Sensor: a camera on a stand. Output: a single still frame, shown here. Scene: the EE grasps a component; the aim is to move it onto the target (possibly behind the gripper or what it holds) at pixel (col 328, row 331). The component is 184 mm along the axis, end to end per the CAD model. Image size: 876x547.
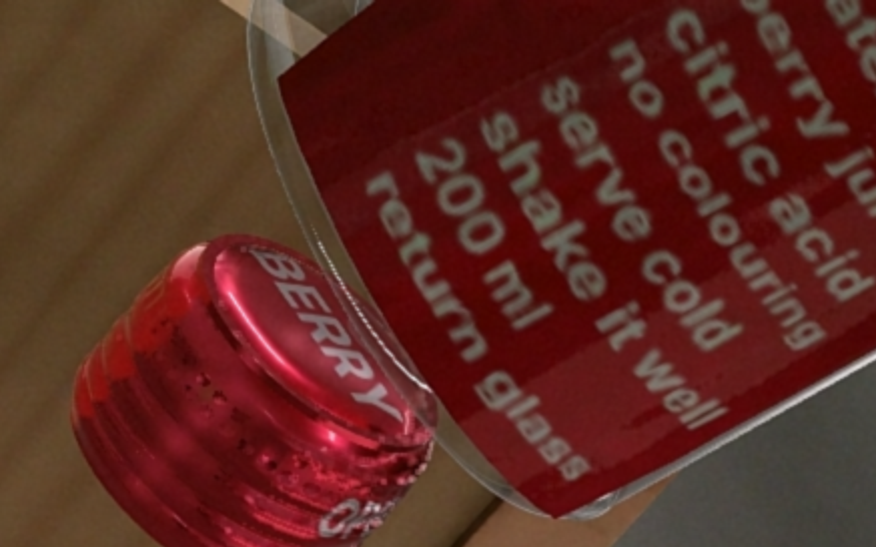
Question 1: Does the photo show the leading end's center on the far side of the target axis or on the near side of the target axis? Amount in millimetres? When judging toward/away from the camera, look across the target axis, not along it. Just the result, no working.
3.7 mm to the near side
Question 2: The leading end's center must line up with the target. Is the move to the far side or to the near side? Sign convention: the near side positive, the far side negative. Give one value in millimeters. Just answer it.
-3.7
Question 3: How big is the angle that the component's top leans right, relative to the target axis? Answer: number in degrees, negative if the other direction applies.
19.4
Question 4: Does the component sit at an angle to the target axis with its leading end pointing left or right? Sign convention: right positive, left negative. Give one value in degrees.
-19.4
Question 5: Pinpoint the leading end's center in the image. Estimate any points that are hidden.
(401, 253)
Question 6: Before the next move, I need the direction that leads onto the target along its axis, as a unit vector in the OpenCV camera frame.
[-0.61, 0.68, 0.40]
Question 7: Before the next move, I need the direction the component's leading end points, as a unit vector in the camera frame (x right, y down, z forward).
[-0.84, 0.45, 0.29]
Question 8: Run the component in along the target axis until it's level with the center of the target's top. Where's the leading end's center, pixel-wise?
(319, 348)
